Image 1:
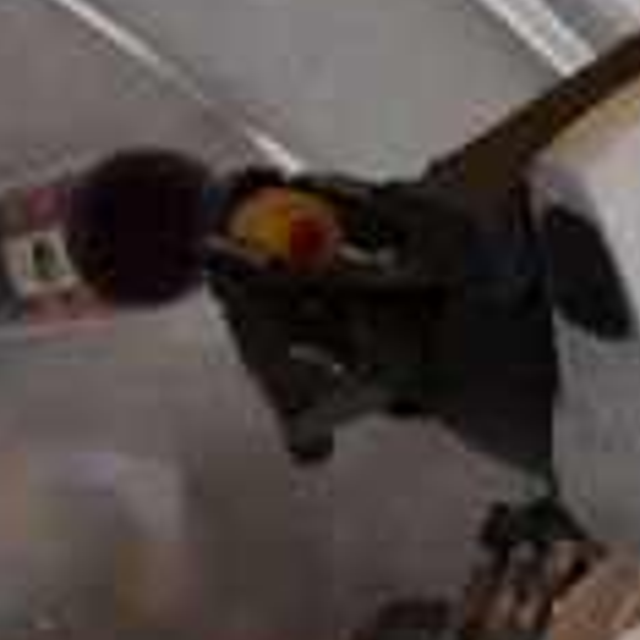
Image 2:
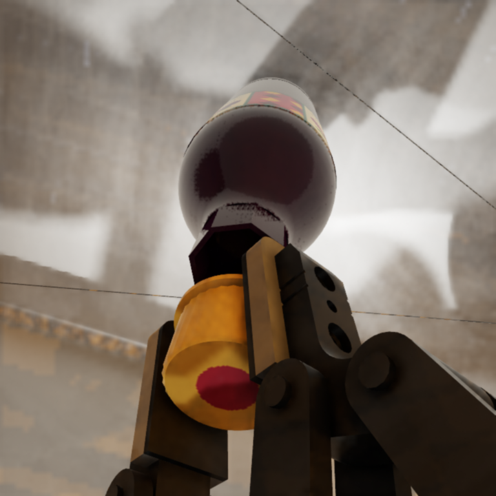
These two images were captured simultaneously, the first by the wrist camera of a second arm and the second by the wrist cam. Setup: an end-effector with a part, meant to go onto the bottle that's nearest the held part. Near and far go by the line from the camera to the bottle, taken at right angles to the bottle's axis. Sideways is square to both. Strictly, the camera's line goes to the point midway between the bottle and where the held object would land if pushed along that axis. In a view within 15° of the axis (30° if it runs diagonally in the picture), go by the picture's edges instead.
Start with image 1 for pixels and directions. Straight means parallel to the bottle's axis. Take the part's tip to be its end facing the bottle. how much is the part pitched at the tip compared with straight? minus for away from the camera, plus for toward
-6°
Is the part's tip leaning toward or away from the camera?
It's leaning away from the camera.
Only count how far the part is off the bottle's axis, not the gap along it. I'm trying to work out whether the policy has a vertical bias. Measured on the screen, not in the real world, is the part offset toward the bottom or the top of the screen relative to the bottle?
Bottom
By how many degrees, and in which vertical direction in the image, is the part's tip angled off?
7° up
